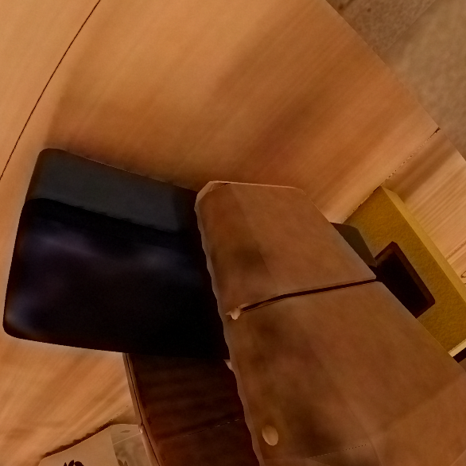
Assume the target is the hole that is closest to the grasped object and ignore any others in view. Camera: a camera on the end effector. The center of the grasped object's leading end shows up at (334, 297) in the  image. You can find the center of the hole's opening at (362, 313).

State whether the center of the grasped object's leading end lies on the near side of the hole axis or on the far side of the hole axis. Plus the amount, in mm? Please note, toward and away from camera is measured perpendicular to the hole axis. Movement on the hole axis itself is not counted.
Near side, 3.7 mm
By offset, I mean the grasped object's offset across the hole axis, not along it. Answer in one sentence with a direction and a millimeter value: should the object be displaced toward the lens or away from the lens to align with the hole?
It should be displaced 3.7 mm away from the lens.
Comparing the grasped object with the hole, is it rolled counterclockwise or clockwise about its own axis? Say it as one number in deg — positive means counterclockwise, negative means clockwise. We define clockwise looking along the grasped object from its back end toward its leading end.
0
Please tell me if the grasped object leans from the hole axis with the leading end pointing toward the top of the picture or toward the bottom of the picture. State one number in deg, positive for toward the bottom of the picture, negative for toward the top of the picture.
+1
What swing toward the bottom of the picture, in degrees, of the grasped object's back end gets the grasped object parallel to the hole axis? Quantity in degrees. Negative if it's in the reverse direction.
+1
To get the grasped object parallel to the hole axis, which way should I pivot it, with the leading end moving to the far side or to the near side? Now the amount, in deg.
Far side, 12°
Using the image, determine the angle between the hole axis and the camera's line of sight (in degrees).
33°
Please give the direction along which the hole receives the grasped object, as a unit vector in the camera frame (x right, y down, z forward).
[0.67, 0.26, 0.70]
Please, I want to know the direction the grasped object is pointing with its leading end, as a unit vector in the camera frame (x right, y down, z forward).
[0.81, 0.24, 0.54]
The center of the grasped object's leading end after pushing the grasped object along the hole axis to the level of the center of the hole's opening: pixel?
(369, 299)
